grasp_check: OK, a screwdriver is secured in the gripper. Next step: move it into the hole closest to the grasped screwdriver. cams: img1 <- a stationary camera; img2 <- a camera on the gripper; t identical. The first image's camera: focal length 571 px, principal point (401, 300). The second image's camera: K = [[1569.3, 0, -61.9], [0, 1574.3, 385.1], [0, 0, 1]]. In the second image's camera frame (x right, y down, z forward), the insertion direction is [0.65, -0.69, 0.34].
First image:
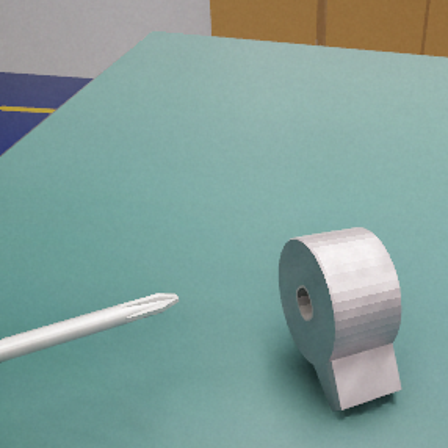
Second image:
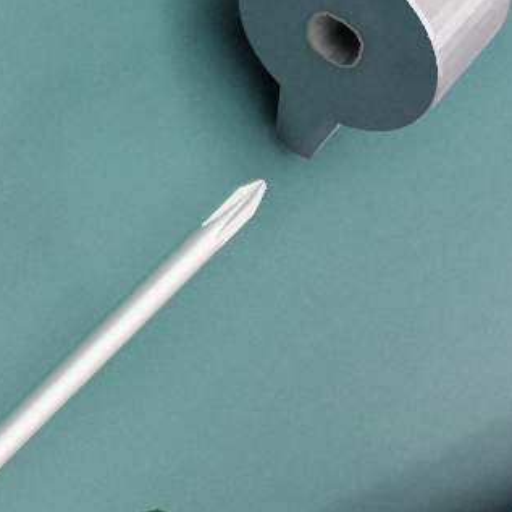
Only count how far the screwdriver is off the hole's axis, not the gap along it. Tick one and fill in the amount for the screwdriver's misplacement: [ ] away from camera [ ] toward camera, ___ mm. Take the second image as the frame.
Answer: Toward camera, 7.9 mm

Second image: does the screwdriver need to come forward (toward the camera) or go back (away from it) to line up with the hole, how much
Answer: back, 7.9 mm

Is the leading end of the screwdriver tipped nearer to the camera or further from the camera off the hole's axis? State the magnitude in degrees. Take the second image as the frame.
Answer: nearer, 6°

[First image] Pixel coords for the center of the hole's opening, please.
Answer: (304, 303)

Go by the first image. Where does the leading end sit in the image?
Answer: (177, 297)

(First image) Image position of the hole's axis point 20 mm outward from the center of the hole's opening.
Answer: (225, 321)

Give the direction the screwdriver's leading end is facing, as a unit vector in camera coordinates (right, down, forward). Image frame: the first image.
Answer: [0.83, -0.31, 0.46]

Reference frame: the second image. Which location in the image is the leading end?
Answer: (262, 182)

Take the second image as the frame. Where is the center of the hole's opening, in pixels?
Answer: (334, 40)

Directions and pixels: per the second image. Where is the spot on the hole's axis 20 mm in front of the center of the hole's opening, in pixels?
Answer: (252, 129)

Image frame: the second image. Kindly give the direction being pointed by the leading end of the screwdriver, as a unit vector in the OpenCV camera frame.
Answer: [0.70, -0.68, 0.23]

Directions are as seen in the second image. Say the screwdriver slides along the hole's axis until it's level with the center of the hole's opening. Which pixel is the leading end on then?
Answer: (390, 39)

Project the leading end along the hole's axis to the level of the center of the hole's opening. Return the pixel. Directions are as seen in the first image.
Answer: (307, 272)
